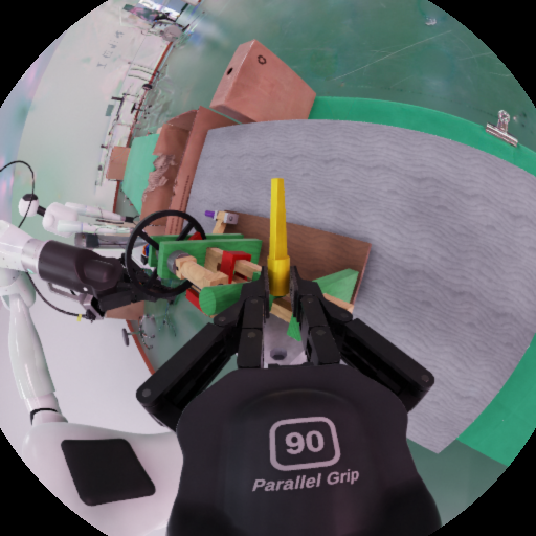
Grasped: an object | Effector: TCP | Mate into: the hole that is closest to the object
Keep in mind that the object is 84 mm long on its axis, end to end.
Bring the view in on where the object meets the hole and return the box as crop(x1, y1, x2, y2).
crop(180, 160, 420, 400)
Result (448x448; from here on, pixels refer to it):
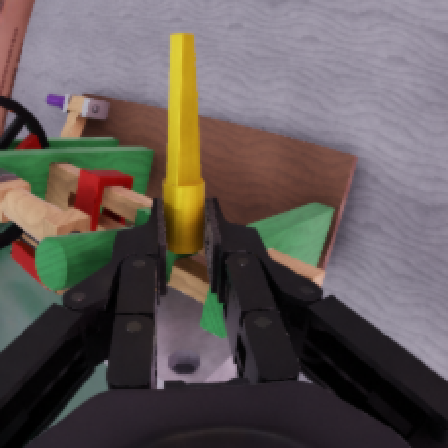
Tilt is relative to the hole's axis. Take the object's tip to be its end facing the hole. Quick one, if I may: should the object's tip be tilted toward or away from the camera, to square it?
Away
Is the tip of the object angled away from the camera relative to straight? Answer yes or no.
no
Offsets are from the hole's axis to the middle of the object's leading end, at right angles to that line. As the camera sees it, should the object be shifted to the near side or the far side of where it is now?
the far side
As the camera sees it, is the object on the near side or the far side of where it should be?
the near side
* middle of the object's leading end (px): (184, 246)
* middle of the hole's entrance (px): (184, 361)
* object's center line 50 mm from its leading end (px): (183, 124)
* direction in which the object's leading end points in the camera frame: [0.02, 0.95, 0.32]
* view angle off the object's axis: 65°
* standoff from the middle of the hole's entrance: 81.2 mm
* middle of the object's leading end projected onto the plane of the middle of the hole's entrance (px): (184, 366)
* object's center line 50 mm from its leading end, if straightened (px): (182, 130)
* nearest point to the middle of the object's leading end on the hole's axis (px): (183, 241)
